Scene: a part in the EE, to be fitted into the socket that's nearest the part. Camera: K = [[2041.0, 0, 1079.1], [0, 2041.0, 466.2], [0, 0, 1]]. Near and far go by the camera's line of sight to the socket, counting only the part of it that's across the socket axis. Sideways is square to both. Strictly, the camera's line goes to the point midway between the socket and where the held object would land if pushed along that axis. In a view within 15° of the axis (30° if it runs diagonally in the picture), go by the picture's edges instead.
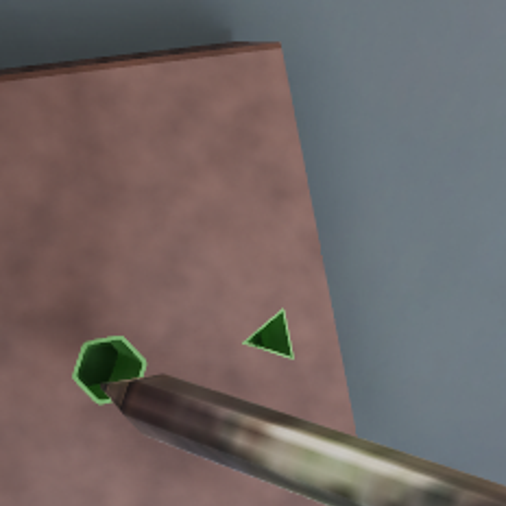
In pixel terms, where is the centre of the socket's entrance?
(110, 369)

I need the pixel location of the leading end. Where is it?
(101, 385)

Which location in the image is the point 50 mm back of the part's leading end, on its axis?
(298, 455)

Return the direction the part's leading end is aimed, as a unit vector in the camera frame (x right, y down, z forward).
[-0.72, -0.17, 0.67]

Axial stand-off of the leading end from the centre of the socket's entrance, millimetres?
5 mm

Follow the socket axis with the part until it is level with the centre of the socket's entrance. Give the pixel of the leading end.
(90, 380)

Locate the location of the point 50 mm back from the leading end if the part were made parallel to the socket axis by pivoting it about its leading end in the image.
(231, 452)

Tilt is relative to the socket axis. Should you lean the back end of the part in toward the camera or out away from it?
toward

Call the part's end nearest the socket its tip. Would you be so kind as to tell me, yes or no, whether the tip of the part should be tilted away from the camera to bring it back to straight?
Yes

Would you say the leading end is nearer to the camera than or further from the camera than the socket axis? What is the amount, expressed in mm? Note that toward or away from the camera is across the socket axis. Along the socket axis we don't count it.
Nearer, 1 mm

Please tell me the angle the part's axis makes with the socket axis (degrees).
7.8°
